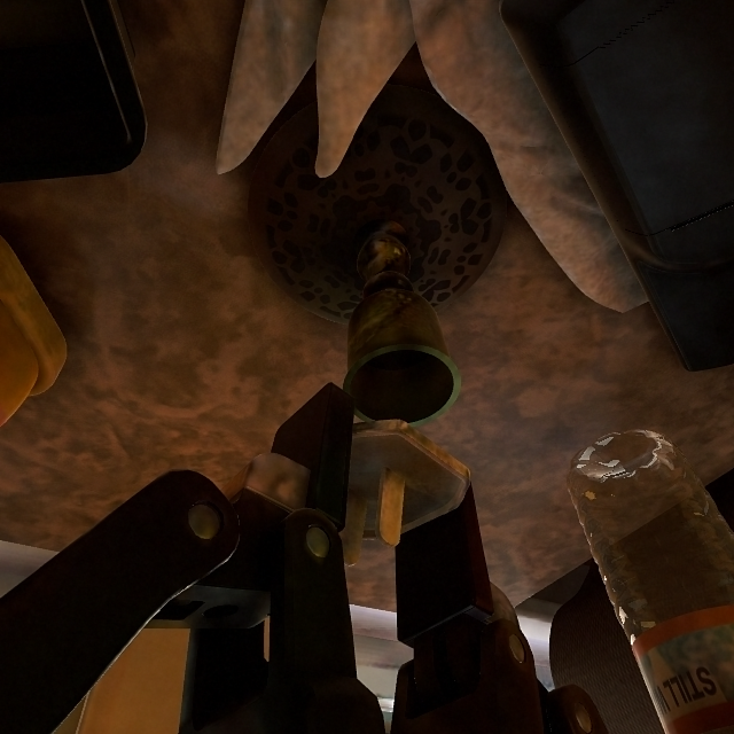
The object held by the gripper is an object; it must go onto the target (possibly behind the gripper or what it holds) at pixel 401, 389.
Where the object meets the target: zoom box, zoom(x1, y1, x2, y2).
zoom(190, 250, 550, 610)
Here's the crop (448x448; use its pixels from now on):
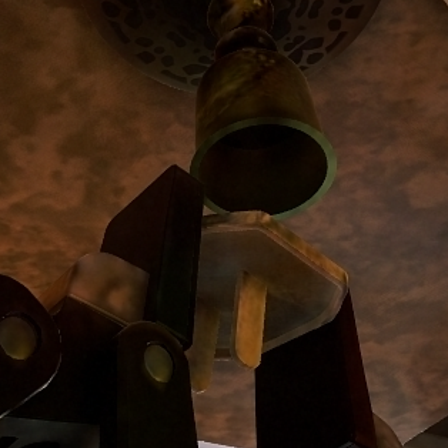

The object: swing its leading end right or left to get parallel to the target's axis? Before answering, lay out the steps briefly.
Leading end at [229, 285]
10 mm back along its center line: [223, 331]
If it were straight, that would be at [233, 332]
The difference has a component of 9.2 px left
At about 5.63 px/mm, that's 9.2 / 5.63 = 1.6 mm
Its rear end leans asin(1.6 / 10) = 9° that way, so its leading end points right
So: Left

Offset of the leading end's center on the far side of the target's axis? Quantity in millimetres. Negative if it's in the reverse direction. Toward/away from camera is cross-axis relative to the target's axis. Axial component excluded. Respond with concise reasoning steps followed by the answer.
Leading end at [229, 285], target at [262, 173]
Gap along the axis ≈ 18.8 mm
Pushed straight on, it lands at [223, 211]
Its miss has a component of 33.2 px to the far side
Scale that way ≈ 3.35 px/mm
Offset = 33.2 / 3.35 = 9.9 mm
So: 9.9

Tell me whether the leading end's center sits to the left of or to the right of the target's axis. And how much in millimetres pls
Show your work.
Leading end at [229, 285], target at [262, 173]
Gap along the axis ≈ 18.8 mm
Pushed straight on, it lands at [223, 211]
Its miss has a component of 42.7 px left
Scale that way ≈ 4.88 px/mm
Offset = 42.7 / 4.88 = 8.8 mm
So: 8.8 mm left

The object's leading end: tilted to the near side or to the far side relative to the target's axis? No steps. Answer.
Far side

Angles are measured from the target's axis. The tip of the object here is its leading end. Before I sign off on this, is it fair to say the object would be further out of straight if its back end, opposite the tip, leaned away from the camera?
No
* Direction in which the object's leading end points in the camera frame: [0.11, -0.66, 0.75]
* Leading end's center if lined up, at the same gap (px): [273, 248]
